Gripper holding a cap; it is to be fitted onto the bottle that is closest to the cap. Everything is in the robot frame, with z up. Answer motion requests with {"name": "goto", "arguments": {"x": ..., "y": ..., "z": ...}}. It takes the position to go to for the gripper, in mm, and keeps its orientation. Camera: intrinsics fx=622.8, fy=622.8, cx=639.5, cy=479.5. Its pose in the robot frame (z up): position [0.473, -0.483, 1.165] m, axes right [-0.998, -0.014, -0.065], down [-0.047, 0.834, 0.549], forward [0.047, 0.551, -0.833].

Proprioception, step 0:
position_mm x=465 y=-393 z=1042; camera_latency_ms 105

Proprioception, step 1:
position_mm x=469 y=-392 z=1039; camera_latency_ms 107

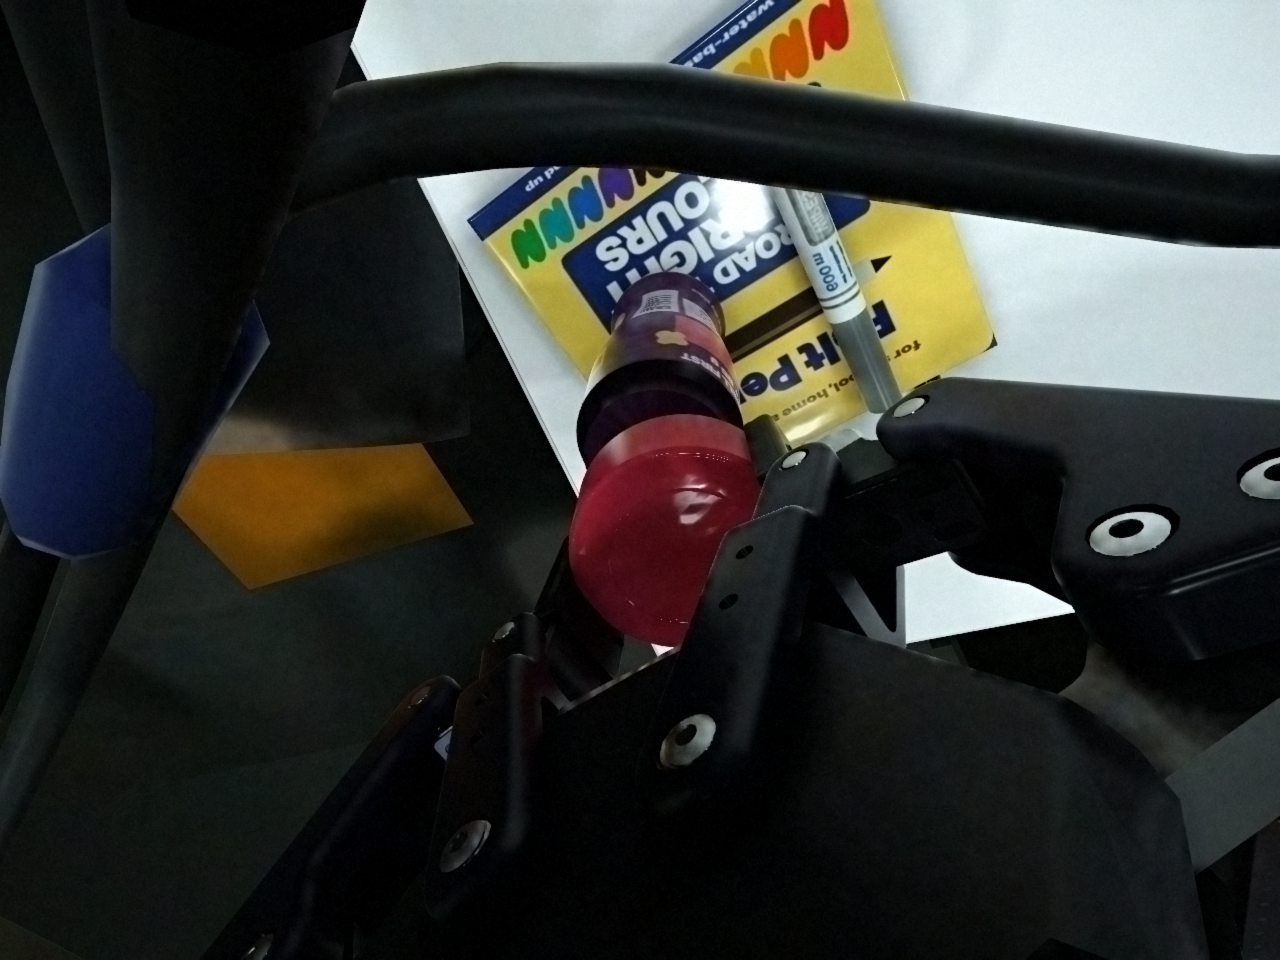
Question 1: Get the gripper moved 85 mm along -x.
{"name": "goto", "arguments": {"x": 384, "y": -392, "z": 1039}}
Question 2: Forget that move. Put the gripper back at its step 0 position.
{"name": "goto", "arguments": {"x": 465, "y": -393, "z": 1042}}
